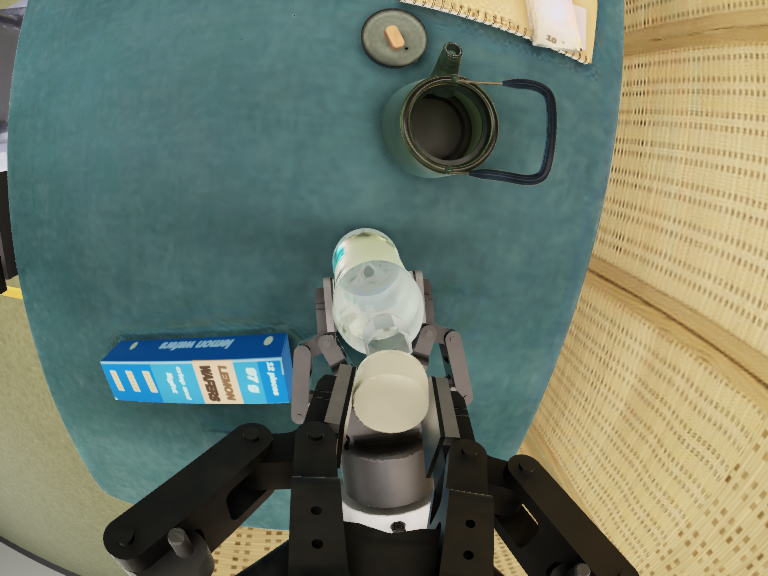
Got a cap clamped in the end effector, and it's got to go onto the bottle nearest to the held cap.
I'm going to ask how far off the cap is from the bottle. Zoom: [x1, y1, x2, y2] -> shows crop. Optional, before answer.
[280, 270, 450, 440]
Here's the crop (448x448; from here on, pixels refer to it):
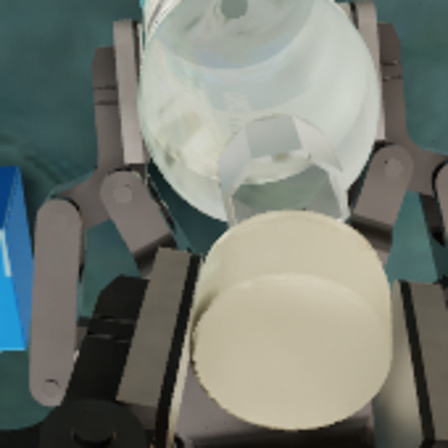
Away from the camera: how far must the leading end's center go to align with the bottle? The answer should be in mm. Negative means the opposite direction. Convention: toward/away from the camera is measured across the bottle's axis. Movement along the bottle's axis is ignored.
+5
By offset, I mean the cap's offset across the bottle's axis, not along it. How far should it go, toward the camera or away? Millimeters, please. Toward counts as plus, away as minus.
-5 mm
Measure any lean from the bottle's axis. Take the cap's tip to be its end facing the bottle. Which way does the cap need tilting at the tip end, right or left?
Left
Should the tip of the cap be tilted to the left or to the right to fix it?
The tip should be tilted to the left.
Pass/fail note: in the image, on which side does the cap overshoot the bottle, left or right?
Left
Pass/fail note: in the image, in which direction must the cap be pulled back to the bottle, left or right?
Right
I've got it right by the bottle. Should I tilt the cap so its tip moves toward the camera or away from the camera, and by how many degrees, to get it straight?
Tip toward the camera, 3°
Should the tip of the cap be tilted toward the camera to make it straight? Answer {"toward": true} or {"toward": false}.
{"toward": true}
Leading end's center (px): (292, 287)
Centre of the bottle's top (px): (287, 206)
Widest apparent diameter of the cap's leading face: 184 px
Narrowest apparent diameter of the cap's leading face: 148 px
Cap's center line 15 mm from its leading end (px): (290, 344)
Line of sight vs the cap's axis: 35°
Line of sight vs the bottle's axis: 32°
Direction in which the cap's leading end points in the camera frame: [0.04, -0.35, 0.94]
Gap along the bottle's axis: 32 mm
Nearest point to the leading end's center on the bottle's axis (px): (314, 305)
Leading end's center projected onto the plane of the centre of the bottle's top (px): (268, 190)
